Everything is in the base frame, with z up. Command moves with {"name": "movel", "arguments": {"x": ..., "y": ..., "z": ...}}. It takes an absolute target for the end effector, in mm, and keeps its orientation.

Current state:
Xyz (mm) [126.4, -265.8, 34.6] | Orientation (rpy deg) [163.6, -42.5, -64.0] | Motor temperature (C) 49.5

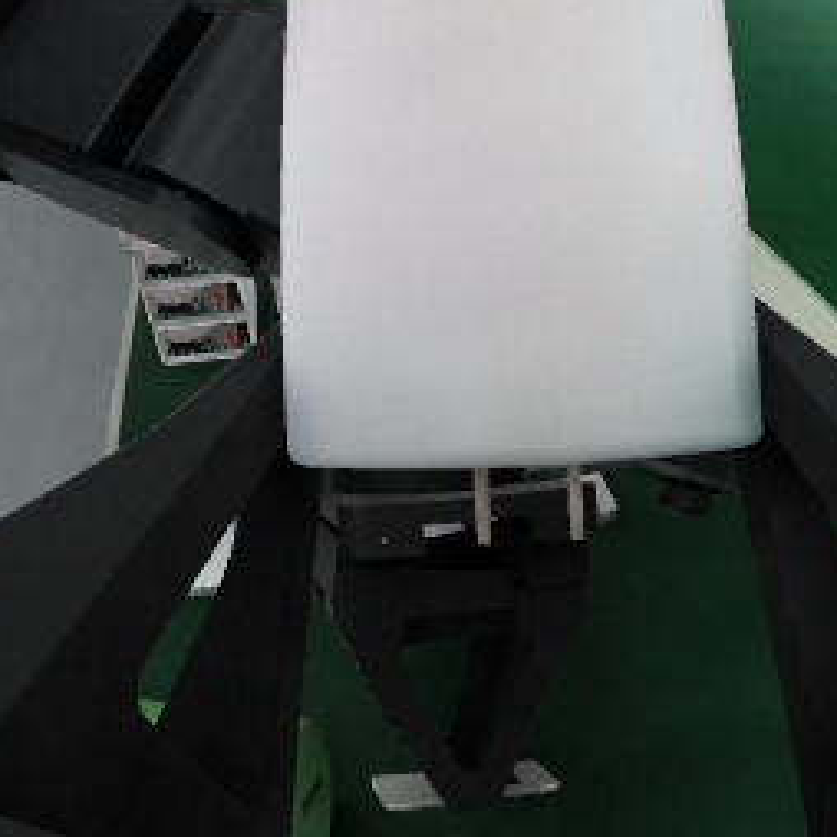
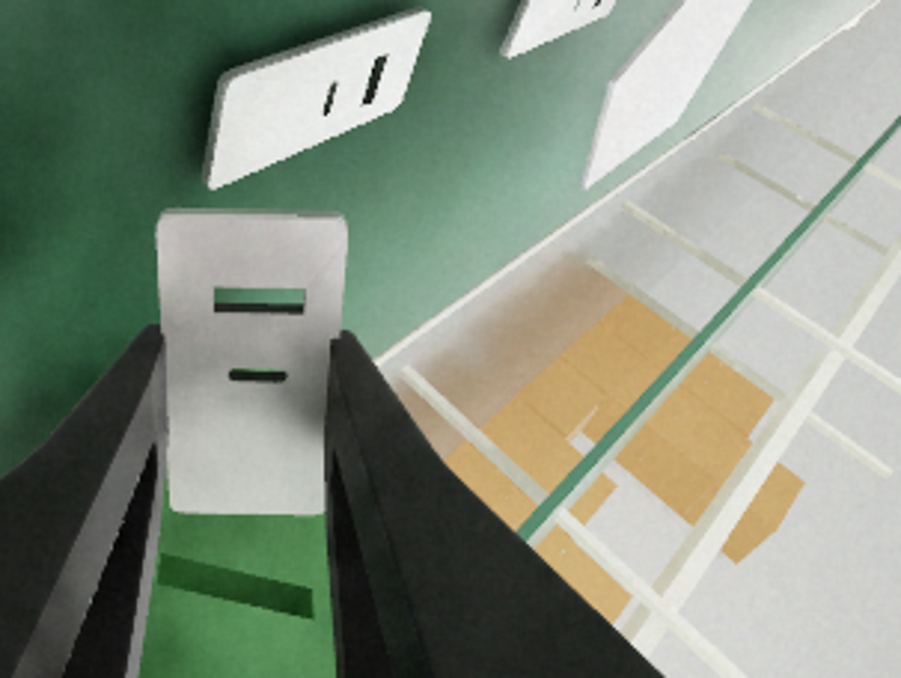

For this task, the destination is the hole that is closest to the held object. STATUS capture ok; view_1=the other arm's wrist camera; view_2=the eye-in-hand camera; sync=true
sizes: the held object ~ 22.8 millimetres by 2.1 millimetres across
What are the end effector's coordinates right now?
[126.4, -265.8, 34.6]
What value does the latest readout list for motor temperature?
49.5 C
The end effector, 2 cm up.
{"name": "movel", "arguments": {"x": 126.4, "y": -265.8, "z": 54.6}}
